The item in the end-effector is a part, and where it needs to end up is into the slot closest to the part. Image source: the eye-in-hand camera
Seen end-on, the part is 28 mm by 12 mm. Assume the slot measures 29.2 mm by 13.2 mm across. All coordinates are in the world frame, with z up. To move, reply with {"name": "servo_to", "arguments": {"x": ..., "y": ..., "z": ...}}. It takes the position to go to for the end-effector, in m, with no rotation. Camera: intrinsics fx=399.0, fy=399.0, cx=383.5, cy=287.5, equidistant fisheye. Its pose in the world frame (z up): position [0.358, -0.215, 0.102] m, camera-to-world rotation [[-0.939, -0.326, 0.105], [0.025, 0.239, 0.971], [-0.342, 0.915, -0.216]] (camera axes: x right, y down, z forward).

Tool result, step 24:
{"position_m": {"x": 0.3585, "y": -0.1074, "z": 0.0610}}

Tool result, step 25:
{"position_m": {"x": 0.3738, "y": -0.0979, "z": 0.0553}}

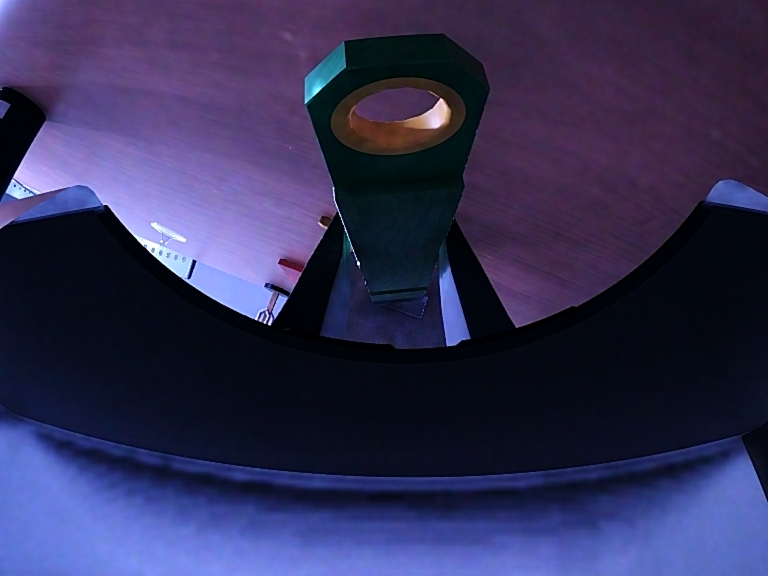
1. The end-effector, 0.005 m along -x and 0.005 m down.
{"name": "servo_to", "arguments": {"x": 0.3688, "y": -0.0979, "z": 0.0503}}
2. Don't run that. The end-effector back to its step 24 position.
{"name": "servo_to", "arguments": {"x": 0.3585, "y": -0.1074, "z": 0.0610}}
